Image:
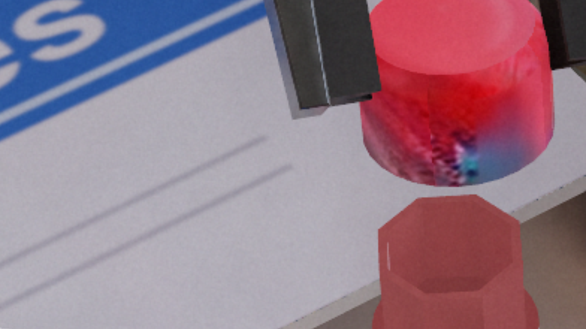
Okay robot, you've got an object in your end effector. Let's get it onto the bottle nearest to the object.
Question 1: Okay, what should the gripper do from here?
Tilt the object's top 7° closer to the camera, pivoting on its bottom. Shift the object 2.6 mm left and 4.3 mm closer to the camera. Then slide it straight on.
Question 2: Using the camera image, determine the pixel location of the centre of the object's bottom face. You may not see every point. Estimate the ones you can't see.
(458, 129)
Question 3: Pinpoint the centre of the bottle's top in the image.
(449, 246)
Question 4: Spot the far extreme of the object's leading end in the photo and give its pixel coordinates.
(454, 72)
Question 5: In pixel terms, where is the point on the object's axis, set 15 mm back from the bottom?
(451, 48)
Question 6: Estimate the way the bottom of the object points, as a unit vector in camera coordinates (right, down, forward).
[0.12, 0.78, 0.61]
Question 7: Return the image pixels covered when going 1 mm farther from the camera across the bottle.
4.7
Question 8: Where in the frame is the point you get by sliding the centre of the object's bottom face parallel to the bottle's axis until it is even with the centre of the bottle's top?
(464, 225)
